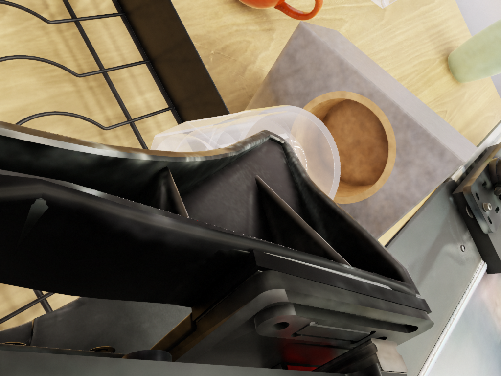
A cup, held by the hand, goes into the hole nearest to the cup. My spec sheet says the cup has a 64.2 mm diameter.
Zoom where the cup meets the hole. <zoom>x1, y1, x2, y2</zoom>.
<zoom>170, 70, 390, 290</zoom>
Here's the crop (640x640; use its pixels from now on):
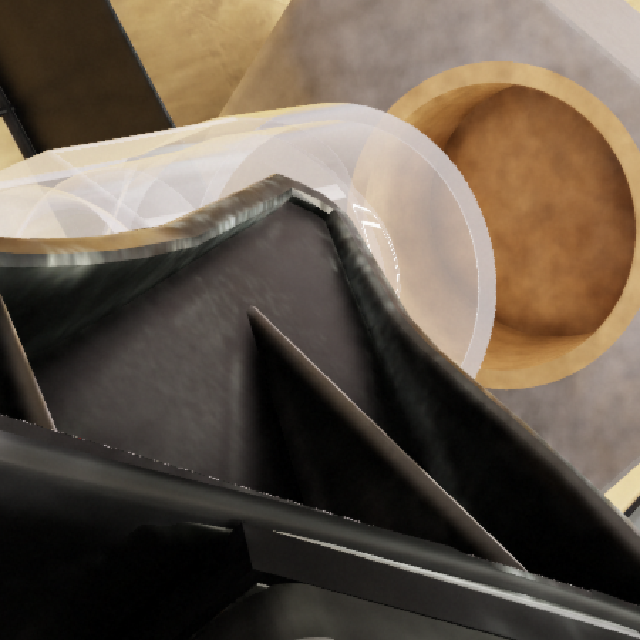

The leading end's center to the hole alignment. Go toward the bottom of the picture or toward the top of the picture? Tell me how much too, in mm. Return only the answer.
0.0 mm

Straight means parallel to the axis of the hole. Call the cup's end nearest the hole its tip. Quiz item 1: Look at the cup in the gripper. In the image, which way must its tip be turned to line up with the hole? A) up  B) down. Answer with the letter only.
A

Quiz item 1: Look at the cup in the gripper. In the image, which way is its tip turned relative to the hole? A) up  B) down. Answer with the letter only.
B

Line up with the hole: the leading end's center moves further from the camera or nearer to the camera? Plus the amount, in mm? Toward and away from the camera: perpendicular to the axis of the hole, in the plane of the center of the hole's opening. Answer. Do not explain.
nearer, 2.8 mm

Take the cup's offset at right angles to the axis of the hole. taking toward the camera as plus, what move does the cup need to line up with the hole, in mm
+2.8 mm

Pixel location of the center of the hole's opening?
(489,230)

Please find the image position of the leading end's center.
(329,283)

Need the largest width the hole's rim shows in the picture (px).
288 px

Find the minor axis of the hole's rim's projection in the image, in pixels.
270 px

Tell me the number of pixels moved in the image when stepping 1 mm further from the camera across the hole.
4.1

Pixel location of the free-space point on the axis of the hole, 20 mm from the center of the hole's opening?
(451,242)

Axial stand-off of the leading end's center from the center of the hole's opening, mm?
66.4 mm

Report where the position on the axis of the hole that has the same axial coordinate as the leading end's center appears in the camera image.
(342,279)

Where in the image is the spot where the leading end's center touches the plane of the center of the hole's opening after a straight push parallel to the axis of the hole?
(478,233)
